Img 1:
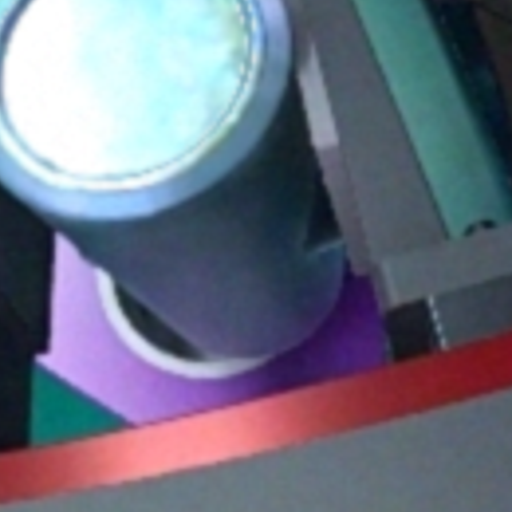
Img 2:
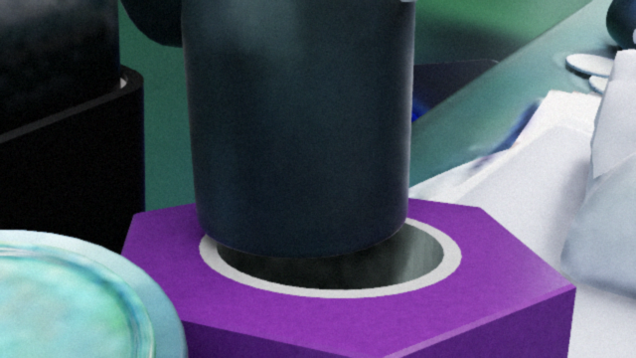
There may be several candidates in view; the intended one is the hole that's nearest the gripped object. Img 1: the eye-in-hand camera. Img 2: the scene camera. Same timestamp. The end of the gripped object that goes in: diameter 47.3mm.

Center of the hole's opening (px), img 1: [206, 264]
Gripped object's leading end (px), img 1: [247, 263]
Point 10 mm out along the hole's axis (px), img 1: [201, 258]
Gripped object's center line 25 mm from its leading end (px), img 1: [229, 234]
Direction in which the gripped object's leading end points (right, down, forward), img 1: [0.13, 0.36, 0.92]
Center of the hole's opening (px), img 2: [330, 244]
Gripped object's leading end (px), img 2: [302, 213]
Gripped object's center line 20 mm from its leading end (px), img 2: [300, 129]
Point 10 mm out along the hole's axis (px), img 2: [331, 200]
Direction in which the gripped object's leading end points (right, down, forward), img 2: [0.01, 0.93, 0.38]
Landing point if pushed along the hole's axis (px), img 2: [302, 230]
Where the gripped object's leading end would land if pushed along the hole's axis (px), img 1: [248, 266]

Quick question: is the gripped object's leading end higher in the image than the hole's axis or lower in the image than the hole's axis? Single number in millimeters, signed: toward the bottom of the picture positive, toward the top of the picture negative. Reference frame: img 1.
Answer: +0.5

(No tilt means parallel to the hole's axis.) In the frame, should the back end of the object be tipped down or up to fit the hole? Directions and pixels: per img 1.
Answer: down

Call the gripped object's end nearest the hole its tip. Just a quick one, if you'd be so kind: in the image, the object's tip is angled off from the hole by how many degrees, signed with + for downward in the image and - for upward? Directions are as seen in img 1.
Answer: +6°

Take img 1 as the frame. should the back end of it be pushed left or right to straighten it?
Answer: right
